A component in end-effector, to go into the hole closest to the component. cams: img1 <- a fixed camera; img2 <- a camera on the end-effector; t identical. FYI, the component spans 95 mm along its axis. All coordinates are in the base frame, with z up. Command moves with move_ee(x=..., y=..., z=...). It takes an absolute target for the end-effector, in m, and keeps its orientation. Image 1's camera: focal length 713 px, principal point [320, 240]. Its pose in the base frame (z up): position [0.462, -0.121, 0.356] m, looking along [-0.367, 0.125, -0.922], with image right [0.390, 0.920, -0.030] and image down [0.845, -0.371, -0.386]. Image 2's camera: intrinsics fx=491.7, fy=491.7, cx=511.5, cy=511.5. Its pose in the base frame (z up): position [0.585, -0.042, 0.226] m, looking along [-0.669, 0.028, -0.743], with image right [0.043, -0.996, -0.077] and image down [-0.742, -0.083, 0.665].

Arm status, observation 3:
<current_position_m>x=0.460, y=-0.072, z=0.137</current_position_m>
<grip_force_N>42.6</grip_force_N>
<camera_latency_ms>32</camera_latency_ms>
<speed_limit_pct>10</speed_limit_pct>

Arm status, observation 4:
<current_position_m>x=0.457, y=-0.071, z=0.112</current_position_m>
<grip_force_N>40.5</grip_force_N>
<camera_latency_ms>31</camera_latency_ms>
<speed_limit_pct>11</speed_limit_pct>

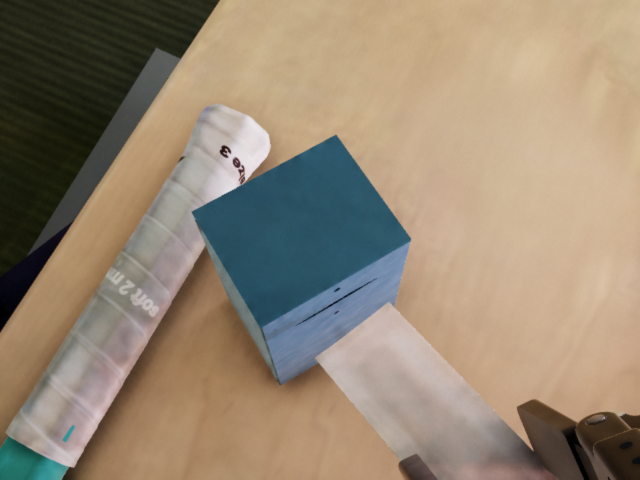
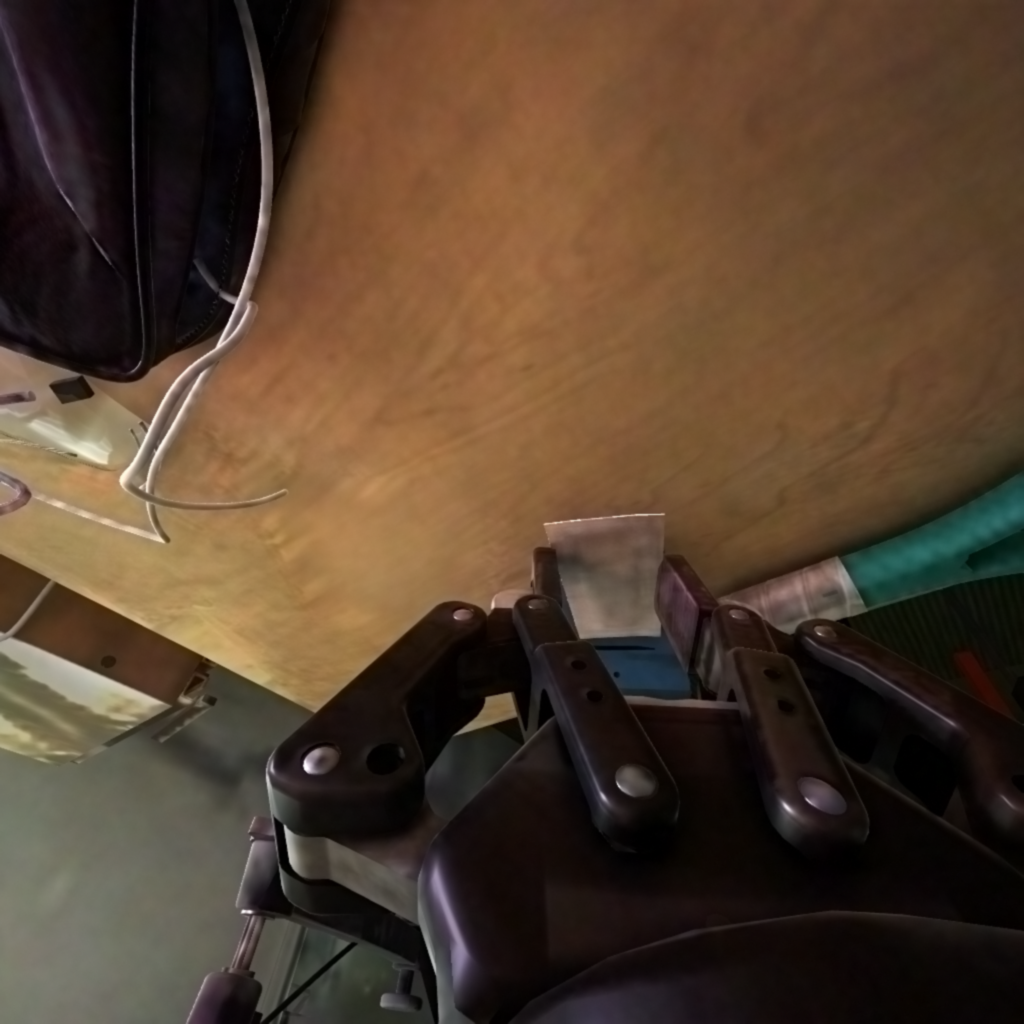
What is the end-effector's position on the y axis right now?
-0.071
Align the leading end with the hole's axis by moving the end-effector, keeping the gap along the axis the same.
move_ee(x=0.457, y=-0.070, z=0.109)
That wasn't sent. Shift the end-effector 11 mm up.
move_ee(x=0.457, y=-0.071, z=0.123)
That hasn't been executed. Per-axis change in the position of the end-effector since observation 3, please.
x=-0.003, y=0.001, z=-0.025
